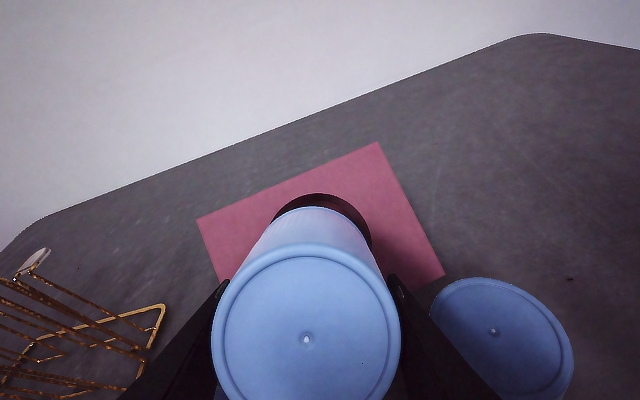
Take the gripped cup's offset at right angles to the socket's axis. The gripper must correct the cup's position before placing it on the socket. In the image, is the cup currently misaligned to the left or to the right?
To the left
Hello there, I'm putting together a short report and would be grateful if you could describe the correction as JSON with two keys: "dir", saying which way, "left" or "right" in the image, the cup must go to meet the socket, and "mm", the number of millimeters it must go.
{"dir": "right", "mm": 4.8}
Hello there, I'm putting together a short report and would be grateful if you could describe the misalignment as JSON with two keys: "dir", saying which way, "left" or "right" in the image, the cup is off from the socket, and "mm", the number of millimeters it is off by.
{"dir": "left", "mm": 4.8}
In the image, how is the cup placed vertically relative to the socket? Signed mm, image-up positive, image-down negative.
-12.8 mm
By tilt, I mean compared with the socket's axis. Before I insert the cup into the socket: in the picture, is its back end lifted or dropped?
Dropped
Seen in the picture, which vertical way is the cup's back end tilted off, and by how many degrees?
Down, 6°
